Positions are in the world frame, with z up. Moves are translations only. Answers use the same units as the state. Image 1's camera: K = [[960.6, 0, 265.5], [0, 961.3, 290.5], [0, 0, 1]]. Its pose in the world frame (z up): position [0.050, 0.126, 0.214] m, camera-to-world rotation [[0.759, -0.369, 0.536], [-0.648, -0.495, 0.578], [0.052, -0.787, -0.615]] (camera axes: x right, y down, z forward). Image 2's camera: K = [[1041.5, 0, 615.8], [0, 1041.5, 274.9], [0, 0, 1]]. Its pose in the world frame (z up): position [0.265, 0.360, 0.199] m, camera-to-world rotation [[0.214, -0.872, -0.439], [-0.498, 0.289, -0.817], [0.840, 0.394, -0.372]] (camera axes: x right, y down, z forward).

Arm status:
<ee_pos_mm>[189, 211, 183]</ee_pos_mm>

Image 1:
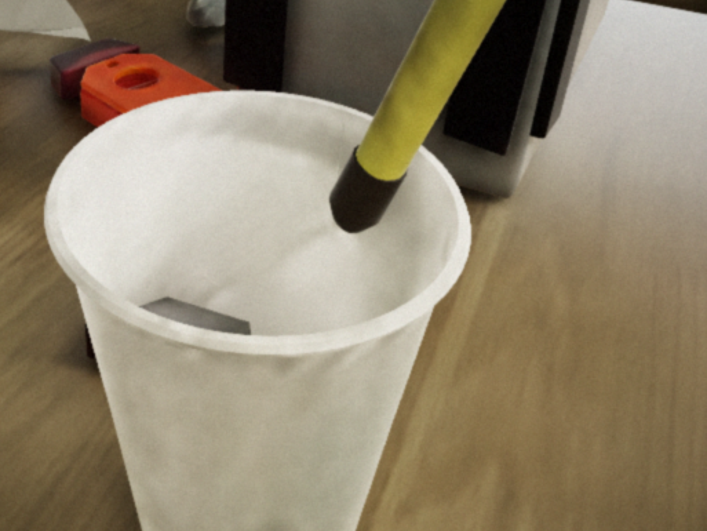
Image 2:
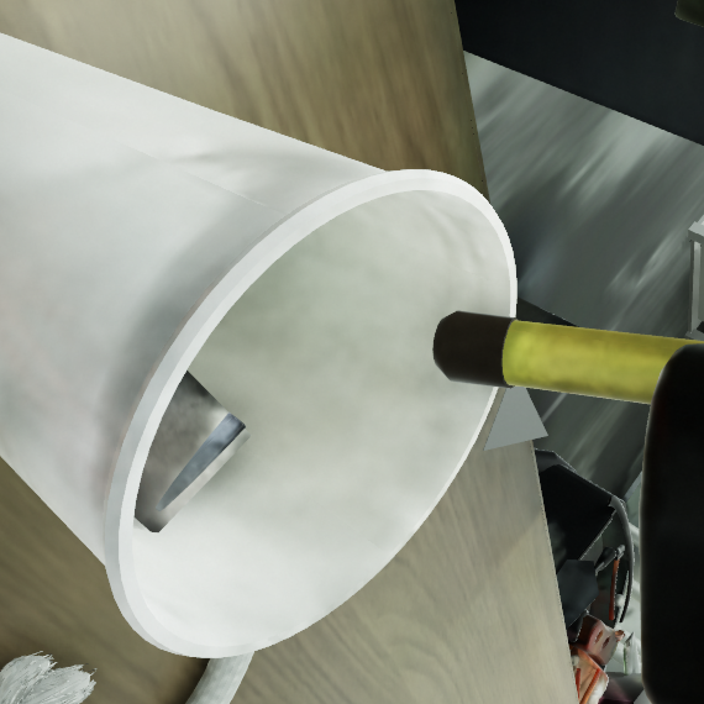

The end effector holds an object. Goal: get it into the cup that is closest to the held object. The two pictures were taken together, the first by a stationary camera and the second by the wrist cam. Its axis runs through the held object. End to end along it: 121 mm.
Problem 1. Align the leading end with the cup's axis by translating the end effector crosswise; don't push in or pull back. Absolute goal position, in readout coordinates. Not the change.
[181, 230, 183]
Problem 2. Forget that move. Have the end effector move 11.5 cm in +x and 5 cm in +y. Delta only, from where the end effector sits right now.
[115, 50, 0]
